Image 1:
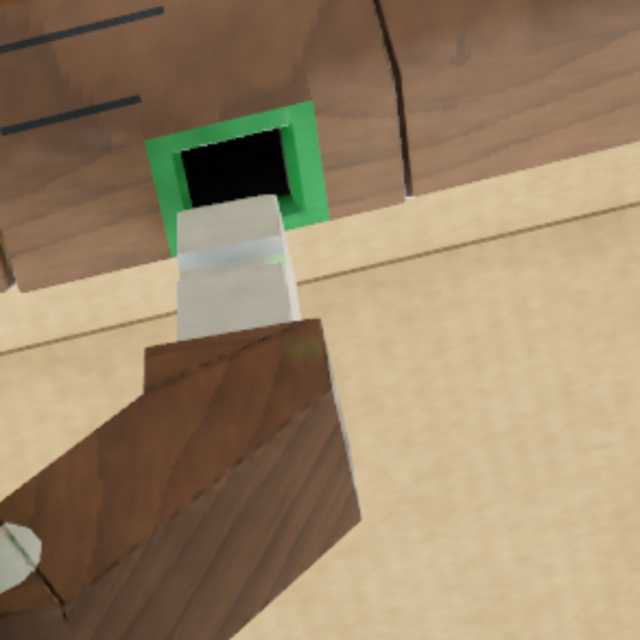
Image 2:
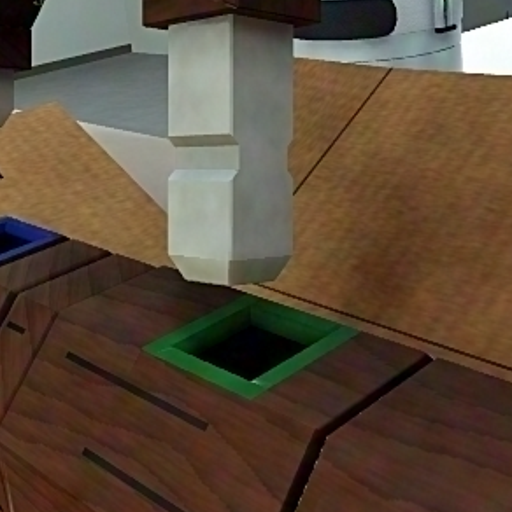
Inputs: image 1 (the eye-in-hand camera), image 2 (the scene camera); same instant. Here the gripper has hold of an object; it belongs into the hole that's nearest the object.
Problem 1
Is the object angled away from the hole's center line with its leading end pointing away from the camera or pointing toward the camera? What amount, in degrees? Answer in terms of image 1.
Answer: away, 17 degrees
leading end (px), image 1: [235, 232]
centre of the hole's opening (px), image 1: [239, 182]
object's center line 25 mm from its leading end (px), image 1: [243, 346]
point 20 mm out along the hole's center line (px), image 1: [278, 296]
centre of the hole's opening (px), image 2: [250, 339]
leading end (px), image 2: [230, 280]
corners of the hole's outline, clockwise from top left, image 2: [176, 345], [250, 307], [325, 334], [250, 378]
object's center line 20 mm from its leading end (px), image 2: [230, 130]
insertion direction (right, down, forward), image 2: [0.12, 0.95, 0.29]
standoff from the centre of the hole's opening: 8.1 mm
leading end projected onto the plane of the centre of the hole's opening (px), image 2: [236, 335]
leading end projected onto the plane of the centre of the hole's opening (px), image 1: [220, 187]

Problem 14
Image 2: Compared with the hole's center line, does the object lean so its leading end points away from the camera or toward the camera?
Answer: toward

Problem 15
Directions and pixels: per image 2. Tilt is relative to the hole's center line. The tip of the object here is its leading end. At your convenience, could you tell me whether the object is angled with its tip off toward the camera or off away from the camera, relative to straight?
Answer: Toward
